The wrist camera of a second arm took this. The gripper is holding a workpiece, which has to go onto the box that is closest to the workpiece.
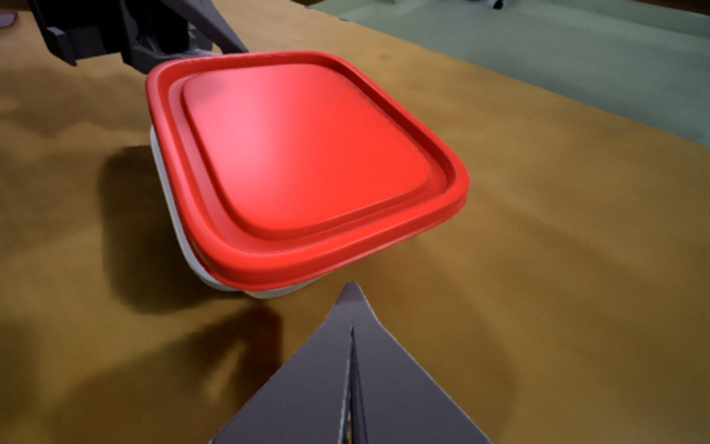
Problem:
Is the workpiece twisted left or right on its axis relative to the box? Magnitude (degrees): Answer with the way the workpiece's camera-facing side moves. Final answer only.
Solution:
1° left

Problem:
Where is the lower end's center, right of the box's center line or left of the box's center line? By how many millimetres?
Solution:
14.8 mm right

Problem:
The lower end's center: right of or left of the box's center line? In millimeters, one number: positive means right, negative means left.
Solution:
14.8

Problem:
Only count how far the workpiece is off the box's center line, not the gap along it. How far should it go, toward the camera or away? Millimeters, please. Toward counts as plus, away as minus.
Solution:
-13.7 mm

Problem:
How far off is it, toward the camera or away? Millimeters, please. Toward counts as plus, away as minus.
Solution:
+13.7 mm

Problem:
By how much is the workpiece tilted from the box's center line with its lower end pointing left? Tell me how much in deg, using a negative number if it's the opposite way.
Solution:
8

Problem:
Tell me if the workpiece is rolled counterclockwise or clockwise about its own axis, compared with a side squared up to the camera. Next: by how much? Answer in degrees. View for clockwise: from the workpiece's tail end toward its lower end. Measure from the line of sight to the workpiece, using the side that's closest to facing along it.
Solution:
23° counterclockwise

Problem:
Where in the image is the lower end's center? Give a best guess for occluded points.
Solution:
[298, 132]

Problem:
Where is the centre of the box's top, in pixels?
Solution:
[272, 148]

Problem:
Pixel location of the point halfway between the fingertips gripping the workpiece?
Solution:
[247, 63]

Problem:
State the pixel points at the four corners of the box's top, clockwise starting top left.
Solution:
[139, 113], [308, 70], [441, 192], [196, 312]

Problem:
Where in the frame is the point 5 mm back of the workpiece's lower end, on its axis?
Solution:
[298, 123]

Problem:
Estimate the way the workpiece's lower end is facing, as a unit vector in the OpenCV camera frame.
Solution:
[-0.14, 0.64, 0.75]

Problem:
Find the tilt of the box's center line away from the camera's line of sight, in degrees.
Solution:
54

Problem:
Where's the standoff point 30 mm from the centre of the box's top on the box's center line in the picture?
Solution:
[260, 97]

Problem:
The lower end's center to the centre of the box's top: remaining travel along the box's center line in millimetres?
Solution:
17.1 mm

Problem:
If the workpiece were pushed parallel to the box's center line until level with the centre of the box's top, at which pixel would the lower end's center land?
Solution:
[302, 159]
